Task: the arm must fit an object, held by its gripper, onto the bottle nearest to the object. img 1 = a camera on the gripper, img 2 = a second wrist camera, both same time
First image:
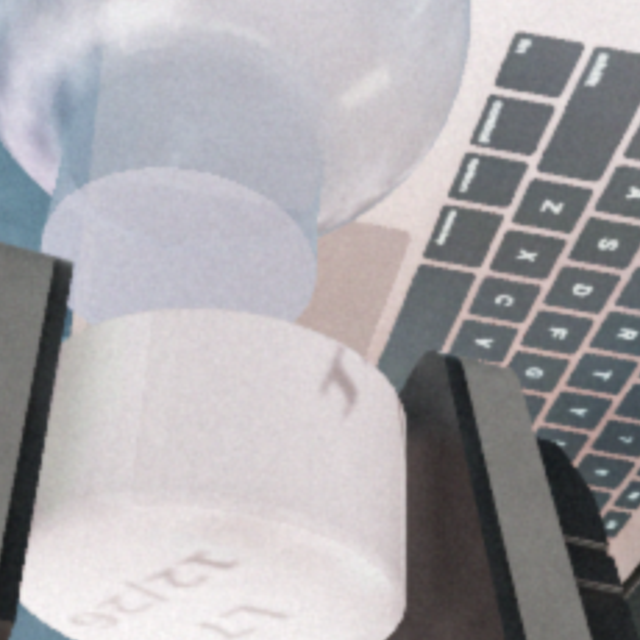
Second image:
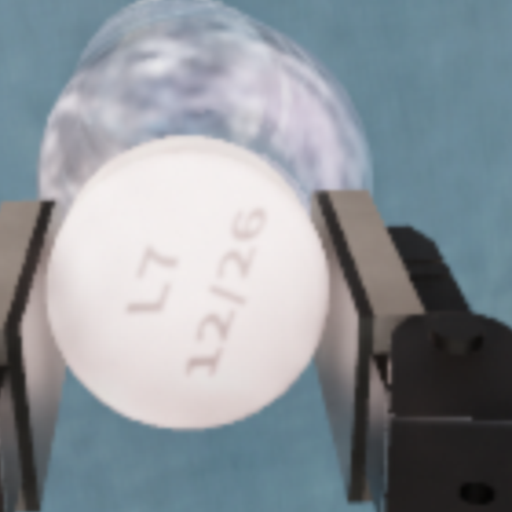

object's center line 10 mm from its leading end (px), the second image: [188, 279]
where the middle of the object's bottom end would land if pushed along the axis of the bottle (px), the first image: [232, 286]
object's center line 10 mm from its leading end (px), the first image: [206, 520]

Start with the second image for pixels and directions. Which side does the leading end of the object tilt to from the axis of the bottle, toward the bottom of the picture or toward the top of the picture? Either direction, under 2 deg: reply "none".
down

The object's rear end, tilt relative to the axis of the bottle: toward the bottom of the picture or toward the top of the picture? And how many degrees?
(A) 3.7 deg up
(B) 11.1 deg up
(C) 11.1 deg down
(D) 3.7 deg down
A

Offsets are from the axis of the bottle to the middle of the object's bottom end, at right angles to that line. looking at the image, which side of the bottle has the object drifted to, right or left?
left

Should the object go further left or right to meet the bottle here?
right
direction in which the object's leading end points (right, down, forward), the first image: [0.12, -0.78, 0.62]
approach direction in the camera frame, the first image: [0.14, -0.73, 0.67]
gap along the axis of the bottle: 15 mm
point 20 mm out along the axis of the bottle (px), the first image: [147, 444]

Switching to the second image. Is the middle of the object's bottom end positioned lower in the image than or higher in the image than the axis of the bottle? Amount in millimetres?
0 mm

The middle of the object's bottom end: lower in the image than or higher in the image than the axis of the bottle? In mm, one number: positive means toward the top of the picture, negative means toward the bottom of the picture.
0
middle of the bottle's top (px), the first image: [176, 267]
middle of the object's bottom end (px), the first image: [216, 415]
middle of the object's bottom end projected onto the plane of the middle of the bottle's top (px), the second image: [181, 238]
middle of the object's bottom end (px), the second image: [186, 264]
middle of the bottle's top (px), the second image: [222, 239]
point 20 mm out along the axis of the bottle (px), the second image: [235, 275]
